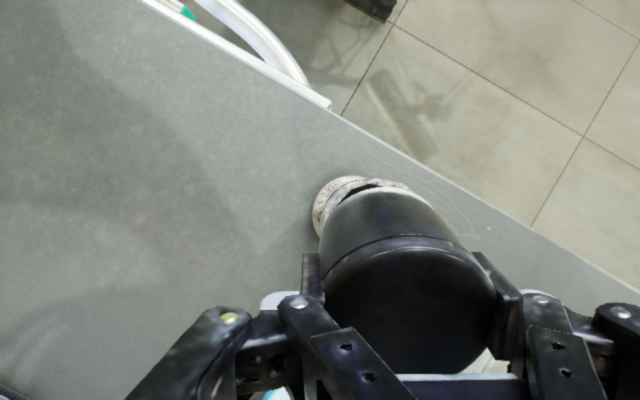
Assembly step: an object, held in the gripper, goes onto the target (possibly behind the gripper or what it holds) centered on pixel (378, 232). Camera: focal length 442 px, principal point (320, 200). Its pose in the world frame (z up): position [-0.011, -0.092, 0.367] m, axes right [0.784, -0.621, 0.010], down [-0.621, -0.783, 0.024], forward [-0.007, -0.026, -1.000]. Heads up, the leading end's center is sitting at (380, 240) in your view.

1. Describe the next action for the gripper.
Swing the object's tail end 26° toward the top of the picture, pivoting on its leading end. Shift the object 2 mm to the right and 2 mm toward the top of the picture. Then push it straight on.
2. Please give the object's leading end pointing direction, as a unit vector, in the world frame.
[0.26, 0.35, -0.90]
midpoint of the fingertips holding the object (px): (388, 272)
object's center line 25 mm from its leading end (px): (390, 277)
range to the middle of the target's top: 20.2 cm
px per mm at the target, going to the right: 2.2
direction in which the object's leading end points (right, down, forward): [-0.02, -0.45, 0.89]
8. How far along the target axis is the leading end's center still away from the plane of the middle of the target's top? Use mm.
Unclear from nearly end-on: probably 7 to 28 mm. A look from the side would help.
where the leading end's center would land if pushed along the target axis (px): (375, 236)
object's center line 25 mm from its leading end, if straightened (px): (390, 248)
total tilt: 26°
